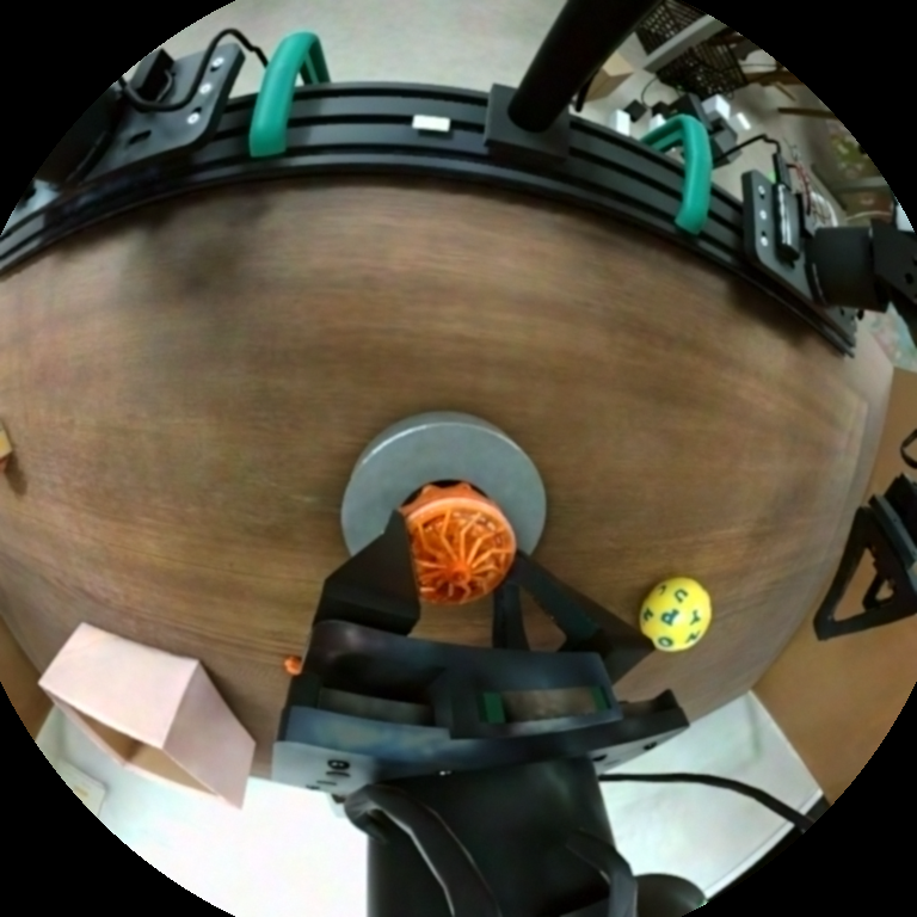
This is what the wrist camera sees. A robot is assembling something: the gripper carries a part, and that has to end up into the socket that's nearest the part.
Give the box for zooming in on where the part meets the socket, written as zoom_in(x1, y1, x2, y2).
zoom_in(360, 410, 560, 610)
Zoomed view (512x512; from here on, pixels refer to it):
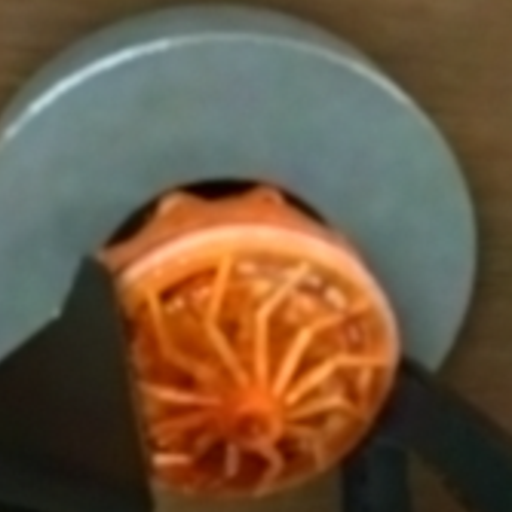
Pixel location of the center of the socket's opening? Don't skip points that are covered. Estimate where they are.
[221, 296]
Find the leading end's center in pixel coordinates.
[223, 307]
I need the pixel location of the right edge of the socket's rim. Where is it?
[346, 267]
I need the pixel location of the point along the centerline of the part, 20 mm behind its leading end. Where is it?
[238, 368]
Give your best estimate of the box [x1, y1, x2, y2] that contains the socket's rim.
[91, 178, 347, 398]
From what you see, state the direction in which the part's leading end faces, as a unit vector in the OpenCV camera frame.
[-0.15, -0.32, 0.94]
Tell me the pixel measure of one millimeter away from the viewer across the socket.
4.1
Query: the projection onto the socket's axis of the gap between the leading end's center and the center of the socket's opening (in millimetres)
19
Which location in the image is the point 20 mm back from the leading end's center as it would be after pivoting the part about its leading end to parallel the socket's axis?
[238, 370]
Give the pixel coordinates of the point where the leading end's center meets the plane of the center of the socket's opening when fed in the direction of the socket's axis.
[212, 257]
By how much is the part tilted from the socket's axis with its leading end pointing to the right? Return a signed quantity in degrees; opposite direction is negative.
0
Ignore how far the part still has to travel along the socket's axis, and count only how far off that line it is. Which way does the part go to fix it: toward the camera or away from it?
Away from the camera, 9 mm.
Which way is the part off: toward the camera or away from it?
Toward the camera, 9 mm.
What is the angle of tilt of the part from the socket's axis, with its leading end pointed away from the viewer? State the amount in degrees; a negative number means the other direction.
1
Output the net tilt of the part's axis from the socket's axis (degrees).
1
